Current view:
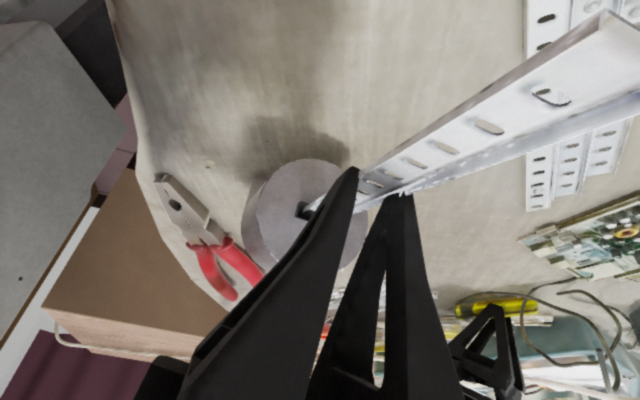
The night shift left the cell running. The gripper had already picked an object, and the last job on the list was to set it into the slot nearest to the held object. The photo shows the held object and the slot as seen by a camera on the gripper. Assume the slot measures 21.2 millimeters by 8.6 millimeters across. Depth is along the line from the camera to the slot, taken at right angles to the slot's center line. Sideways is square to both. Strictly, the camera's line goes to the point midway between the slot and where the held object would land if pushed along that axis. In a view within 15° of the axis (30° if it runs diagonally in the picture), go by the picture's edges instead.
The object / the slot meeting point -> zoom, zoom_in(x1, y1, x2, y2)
zoom_in(270, 160, 370, 260)
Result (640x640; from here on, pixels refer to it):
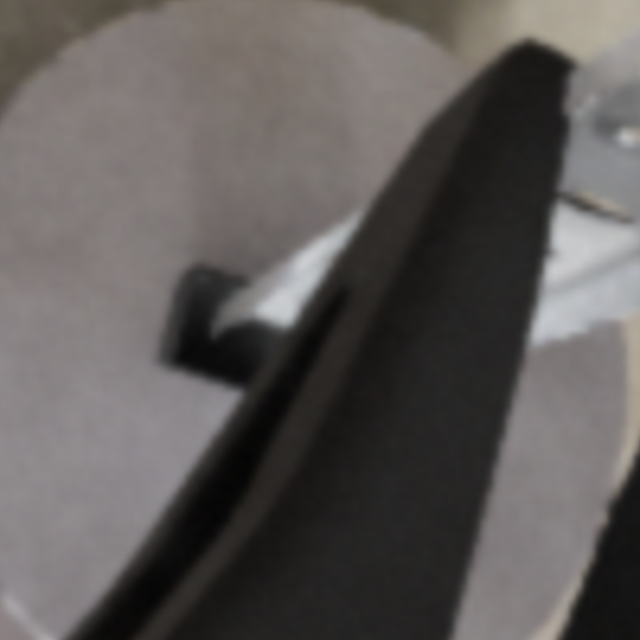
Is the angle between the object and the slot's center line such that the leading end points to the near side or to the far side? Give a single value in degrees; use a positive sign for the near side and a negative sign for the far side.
-6.5
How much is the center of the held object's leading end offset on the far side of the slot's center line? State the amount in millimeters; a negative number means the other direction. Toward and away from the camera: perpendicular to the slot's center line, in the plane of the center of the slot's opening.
0.2
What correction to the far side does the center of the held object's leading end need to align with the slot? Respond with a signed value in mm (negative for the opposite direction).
-0.2
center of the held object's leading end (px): [300, 350]
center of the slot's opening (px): [295, 354]
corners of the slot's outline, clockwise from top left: [198, 270], [413, 346], [391, 437], [172, 362]
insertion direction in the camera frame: [-0.36, 0.19, 0.91]
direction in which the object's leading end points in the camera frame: [-0.26, 0.16, 0.95]
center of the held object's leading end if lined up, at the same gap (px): [299, 352]
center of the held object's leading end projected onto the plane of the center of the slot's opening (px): [296, 352]
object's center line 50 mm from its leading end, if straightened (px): [563, 234]
